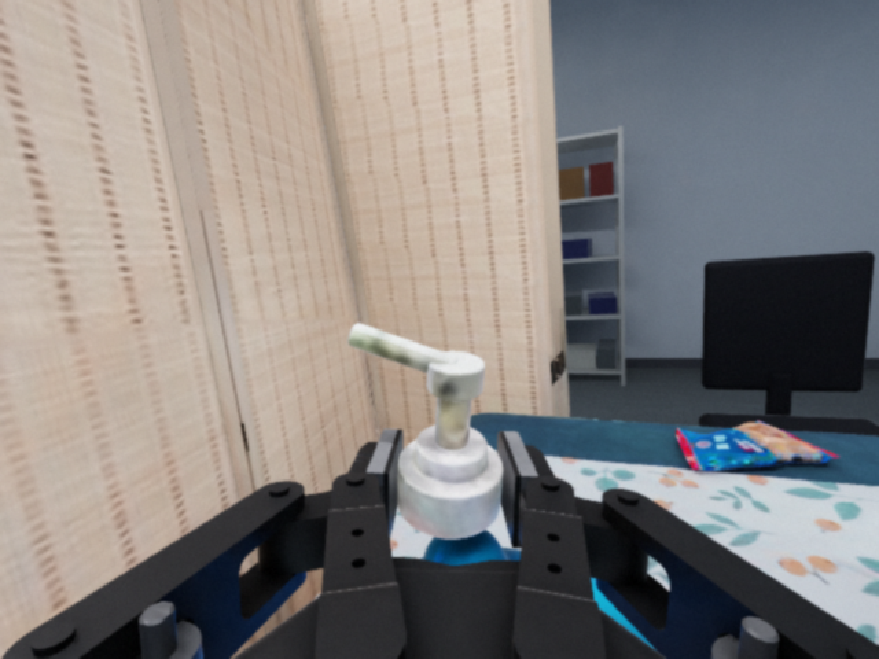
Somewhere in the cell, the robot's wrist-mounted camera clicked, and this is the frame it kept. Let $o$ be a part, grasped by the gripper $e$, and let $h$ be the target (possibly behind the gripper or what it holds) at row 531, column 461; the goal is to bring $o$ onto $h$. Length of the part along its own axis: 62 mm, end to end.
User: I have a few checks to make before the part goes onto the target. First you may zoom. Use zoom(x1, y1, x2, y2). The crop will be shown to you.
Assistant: zoom(360, 360, 590, 590)
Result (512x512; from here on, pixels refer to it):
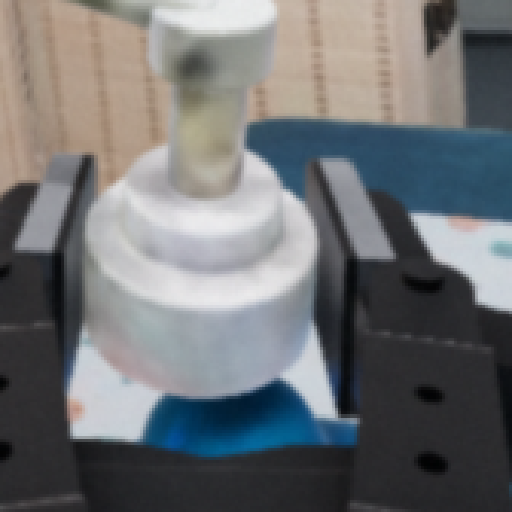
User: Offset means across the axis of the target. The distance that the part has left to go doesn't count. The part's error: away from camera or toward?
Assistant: Away from the camera.
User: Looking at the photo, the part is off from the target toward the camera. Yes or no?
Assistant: No
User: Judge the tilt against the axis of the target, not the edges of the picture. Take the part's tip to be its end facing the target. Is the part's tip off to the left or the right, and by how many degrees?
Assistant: The left, 7°
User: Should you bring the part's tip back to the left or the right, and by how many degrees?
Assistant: The right, 7°
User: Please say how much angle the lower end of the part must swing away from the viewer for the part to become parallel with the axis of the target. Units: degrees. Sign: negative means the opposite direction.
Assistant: -9
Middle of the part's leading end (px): (196, 312)
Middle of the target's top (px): (225, 381)
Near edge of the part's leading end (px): (200, 402)
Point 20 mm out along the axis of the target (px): (215, 262)
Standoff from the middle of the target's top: 8.6 mm
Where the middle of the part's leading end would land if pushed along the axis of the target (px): (200, 360)
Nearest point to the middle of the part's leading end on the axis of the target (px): (221, 331)
